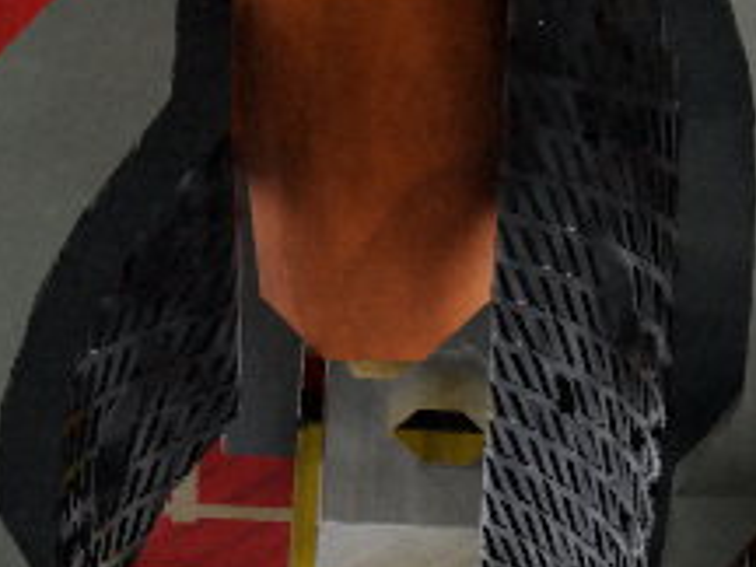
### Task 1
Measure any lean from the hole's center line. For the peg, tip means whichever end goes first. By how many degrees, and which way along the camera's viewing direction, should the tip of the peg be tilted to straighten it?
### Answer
12.7° toward the camera

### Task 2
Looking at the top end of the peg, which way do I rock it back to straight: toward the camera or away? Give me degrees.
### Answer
Away from the camera, 12.7°

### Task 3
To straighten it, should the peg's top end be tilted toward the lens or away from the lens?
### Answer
Away from the lens, 12.7 degrees.

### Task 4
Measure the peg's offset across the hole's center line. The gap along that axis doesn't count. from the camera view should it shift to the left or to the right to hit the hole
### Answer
to the right

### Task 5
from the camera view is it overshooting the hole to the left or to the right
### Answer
to the left

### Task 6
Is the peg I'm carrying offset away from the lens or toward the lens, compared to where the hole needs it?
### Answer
It's offset toward the lens.

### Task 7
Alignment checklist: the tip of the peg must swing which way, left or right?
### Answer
left
